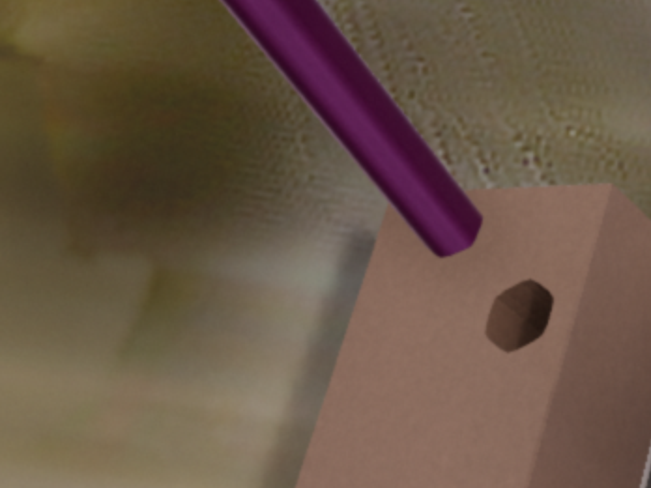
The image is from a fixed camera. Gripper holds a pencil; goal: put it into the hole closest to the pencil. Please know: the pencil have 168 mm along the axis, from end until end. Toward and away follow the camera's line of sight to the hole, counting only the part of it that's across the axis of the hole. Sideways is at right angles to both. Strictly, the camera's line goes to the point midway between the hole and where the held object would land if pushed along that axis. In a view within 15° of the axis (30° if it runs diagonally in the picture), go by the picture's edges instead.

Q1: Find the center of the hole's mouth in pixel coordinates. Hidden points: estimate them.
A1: [519, 315]
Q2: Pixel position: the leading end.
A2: [454, 232]
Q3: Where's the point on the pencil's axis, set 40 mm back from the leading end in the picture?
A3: [281, 15]
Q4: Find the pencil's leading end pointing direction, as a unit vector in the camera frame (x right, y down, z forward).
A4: [0.34, 0.52, 0.78]
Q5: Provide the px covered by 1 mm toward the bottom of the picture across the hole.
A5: 7.9
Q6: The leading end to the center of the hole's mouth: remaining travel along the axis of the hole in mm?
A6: 11 mm
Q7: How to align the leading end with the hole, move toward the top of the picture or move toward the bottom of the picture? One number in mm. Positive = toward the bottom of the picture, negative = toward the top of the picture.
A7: 3
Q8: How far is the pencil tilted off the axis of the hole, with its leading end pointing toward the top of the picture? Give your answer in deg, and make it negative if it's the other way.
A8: -9
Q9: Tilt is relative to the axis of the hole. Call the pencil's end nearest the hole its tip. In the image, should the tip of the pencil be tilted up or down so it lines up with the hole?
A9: up
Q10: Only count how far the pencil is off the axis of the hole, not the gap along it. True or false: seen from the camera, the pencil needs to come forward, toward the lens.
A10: True
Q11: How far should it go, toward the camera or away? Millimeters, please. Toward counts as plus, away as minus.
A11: +6 mm
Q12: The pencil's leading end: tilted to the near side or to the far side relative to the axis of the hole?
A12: far side
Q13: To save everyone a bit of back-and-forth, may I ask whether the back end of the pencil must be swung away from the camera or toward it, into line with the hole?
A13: Away
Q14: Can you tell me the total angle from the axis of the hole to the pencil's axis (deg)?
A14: 9 degrees
